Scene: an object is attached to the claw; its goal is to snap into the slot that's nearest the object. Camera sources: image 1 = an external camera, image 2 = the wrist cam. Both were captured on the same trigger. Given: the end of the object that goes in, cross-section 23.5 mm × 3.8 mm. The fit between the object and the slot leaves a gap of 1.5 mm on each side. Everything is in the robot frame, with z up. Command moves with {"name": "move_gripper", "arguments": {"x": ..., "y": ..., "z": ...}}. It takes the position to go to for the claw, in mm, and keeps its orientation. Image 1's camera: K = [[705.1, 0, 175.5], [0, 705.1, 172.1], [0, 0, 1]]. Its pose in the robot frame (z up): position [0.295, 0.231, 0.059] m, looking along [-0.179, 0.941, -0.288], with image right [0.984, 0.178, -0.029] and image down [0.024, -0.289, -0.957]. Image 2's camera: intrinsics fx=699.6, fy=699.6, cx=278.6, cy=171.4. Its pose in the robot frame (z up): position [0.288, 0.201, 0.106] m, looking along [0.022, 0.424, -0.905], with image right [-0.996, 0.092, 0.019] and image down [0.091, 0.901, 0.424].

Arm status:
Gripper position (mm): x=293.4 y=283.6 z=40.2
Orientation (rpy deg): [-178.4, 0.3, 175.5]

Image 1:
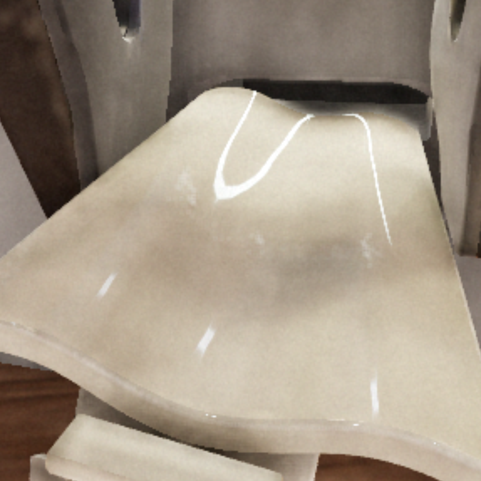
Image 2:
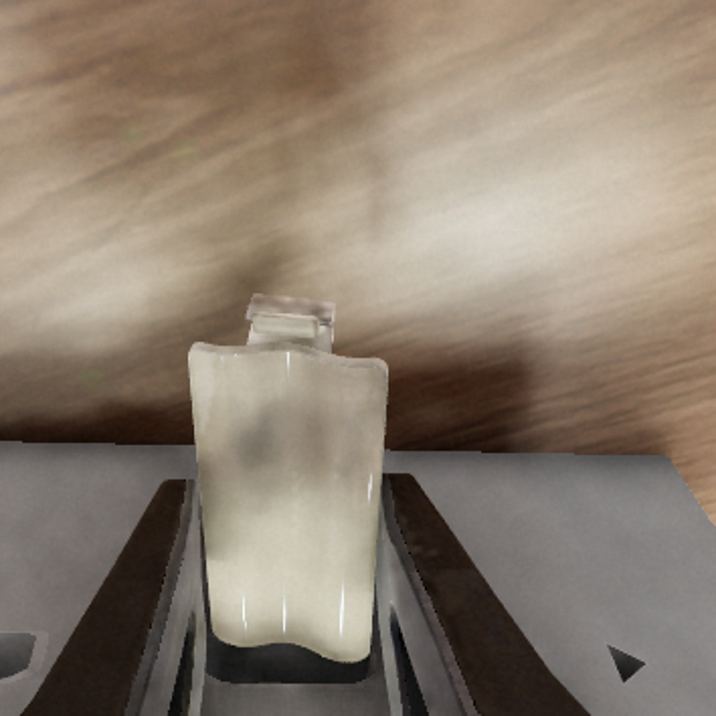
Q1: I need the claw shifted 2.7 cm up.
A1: {"name": "move_gripper", "arguments": {"x": 293.4, "y": 283.6, "z": 67.2}}
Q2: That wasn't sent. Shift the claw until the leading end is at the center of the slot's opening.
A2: {"name": "move_gripper", "arguments": {"x": 293.7, "y": 286.2, "z": 40.2}}
